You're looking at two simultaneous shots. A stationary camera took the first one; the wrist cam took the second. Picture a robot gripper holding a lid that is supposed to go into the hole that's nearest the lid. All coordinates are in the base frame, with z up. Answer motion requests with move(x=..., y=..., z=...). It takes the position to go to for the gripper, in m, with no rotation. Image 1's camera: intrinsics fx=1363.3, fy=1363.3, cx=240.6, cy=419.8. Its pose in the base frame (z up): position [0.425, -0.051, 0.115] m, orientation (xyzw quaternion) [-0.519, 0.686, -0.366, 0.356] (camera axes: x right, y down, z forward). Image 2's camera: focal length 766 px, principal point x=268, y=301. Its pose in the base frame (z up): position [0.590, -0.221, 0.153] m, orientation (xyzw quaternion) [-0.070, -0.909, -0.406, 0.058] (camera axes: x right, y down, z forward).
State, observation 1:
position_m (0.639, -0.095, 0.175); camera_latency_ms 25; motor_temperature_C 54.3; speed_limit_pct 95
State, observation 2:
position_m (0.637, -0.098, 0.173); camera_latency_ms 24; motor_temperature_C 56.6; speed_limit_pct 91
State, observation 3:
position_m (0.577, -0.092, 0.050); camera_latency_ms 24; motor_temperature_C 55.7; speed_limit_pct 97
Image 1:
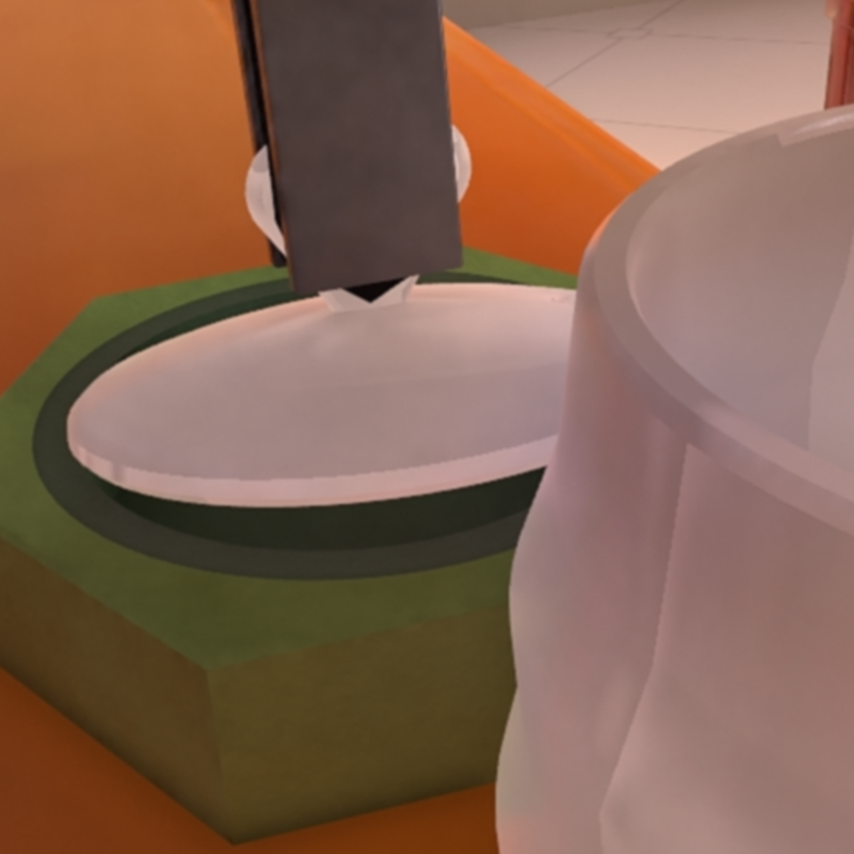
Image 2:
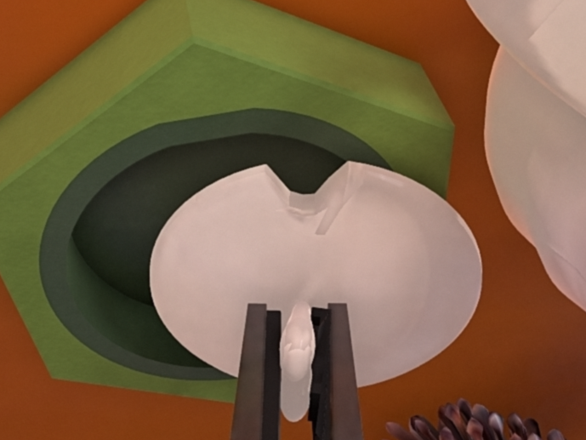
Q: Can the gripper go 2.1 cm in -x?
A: move(x=0.556, y=-0.092, z=0.050)
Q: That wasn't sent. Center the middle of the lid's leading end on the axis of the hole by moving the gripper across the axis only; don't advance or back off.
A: move(x=0.595, y=-0.093, z=0.050)
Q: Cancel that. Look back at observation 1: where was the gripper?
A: (0.639, -0.095, 0.175)
